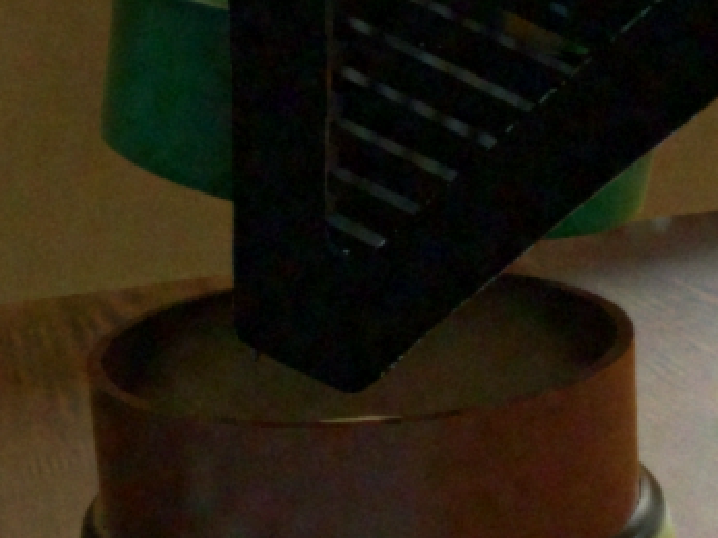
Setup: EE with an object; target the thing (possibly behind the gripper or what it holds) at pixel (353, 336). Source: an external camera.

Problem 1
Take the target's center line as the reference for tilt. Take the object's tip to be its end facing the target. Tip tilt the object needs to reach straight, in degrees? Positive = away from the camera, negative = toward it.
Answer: -3°
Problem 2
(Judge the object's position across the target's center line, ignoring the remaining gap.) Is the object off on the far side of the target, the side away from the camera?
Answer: Yes
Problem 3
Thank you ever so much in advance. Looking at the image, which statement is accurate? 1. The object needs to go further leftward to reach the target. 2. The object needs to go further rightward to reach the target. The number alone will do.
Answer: 1
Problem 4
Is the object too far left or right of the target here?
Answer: right
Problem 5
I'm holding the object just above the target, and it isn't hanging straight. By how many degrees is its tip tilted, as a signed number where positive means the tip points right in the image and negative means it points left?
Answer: -13°
